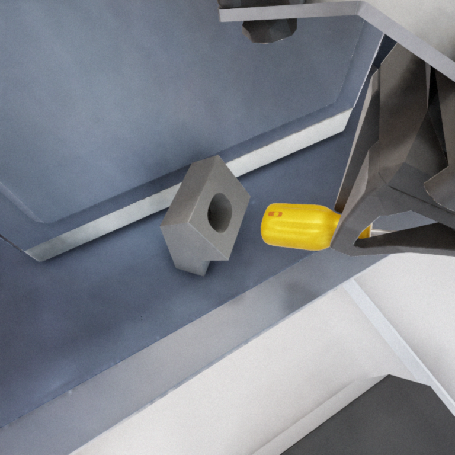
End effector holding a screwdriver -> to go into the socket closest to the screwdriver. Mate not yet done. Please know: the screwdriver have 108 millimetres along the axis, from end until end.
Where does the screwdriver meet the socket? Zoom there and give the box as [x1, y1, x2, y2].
[150, 110, 400, 360]
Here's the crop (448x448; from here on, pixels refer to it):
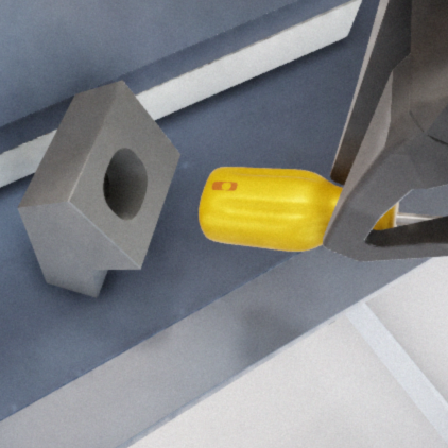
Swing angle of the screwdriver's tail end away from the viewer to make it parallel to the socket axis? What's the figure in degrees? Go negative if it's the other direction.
-8
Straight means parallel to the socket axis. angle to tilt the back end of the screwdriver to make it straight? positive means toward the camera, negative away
+8°
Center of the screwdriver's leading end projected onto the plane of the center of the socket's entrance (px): [142, 209]
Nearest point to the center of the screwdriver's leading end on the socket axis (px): [193, 174]
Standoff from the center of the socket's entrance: 31 mm
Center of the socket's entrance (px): [126, 183]
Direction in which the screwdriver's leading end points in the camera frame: [-0.87, -0.08, 0.49]
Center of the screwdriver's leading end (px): [209, 203]
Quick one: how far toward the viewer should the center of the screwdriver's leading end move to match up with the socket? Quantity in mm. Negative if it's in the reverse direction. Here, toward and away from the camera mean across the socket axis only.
8
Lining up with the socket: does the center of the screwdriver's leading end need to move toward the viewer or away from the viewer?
Toward
